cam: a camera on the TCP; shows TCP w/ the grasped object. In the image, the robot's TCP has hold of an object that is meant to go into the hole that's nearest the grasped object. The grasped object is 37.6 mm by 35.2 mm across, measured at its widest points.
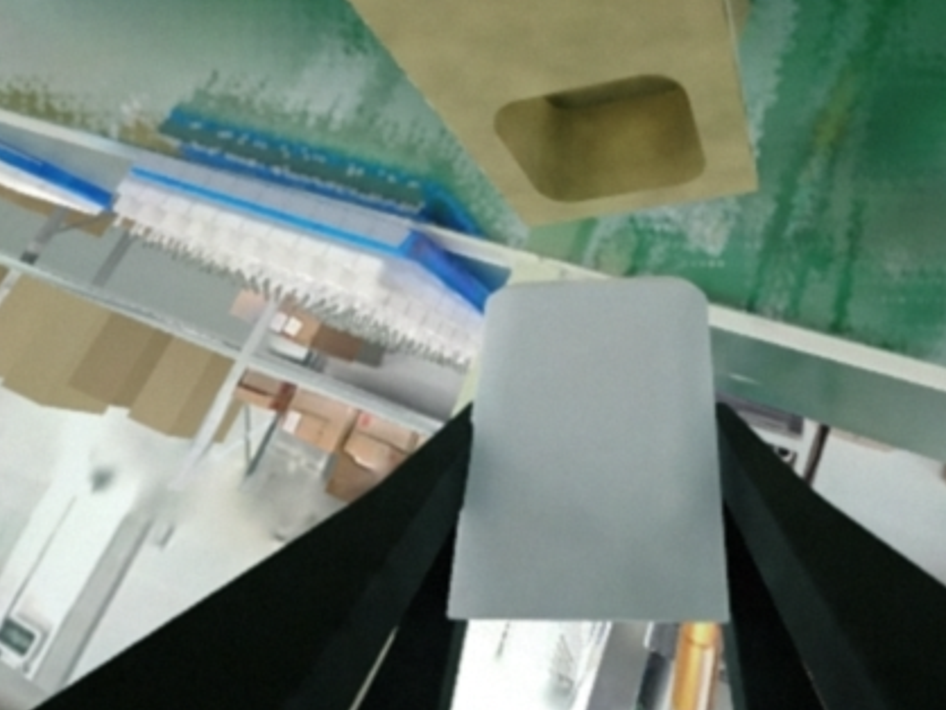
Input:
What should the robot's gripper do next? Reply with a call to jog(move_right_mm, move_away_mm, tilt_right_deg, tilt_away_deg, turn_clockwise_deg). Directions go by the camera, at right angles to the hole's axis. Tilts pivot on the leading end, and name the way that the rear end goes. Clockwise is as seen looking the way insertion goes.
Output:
jog(0.3, -5.0, 1, -1, -9)

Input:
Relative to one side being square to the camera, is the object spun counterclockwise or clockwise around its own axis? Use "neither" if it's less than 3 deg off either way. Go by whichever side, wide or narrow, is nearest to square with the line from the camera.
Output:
Counterclockwise

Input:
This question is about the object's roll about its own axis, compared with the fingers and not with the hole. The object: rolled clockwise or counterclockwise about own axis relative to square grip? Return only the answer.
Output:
Counterclockwise
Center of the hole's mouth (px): x=604, y=146
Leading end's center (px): x=603, y=315
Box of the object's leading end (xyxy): [480, 270, 703, 350]
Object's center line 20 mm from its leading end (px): x=600, y=426
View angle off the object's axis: 68 deg
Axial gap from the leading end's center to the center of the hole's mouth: 35 mm
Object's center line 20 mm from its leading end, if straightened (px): x=603, y=426
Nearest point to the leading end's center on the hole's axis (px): x=604, y=304
